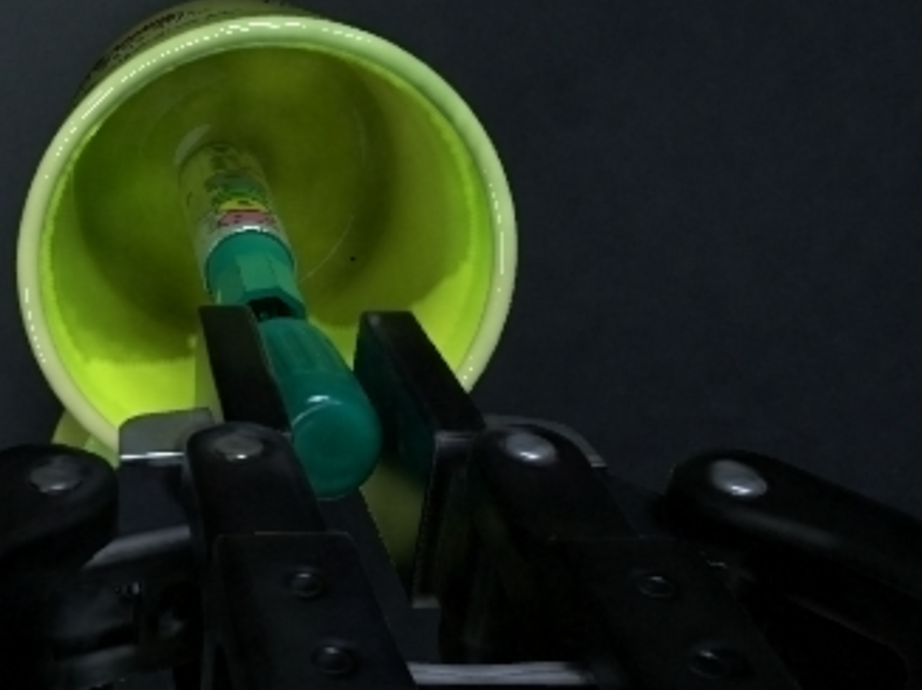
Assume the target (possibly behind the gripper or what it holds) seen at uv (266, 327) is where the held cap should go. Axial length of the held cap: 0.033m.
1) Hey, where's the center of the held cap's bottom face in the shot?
(281, 376)
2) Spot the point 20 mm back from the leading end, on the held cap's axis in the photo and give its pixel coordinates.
(305, 417)
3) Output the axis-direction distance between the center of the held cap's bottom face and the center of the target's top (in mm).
9.6
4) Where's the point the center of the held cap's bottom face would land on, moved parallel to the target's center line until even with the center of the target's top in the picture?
(274, 354)
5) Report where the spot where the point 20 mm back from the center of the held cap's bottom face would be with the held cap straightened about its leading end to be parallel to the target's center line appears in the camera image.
(298, 428)
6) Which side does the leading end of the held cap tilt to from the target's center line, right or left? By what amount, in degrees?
4 degrees left
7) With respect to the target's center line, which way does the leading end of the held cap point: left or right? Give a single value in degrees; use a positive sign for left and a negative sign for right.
4
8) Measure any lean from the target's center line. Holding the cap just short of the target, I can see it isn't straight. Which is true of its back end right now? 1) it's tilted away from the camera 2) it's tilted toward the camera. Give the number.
2
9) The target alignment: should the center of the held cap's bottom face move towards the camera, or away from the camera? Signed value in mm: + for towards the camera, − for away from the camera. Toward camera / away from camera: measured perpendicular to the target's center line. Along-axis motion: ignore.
4.5
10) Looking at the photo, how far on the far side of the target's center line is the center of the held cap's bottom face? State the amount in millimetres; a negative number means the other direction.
4.5
